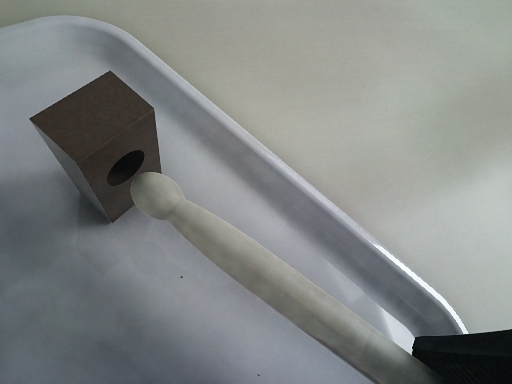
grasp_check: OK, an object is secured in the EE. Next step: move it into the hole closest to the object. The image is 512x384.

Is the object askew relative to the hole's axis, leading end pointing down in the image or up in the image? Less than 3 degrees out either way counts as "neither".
Down
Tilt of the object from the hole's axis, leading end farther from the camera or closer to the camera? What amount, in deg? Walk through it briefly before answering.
If it were straight, the object would be seen about 67° from end-on
It's seen about 68° from end-on
Its back end leans 68 - 67 = 1° farther from the camera, so its leading end points closer to the camera
Answer: 1 degree closer
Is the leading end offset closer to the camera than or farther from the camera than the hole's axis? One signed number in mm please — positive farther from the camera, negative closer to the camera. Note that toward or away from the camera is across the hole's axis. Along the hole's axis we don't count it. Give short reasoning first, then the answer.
Leading end at [135, 179], hole at [126, 168]
Gap along the axis ≈ 4.0 mm
Pushed straight in, it lands at [126, 171]
Its miss has a component of 2.9 px farther from the camera
Scale that way ≈ 1.34 px/mm
Offset = 2.9 / 1.34 = 2.2 mm
Answer: 2.2
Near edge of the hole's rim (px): [118, 160]
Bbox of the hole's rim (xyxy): [106, 150, 144, 185]
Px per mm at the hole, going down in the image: 3.1
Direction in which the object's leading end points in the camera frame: [-0.81, -0.58, 0.07]
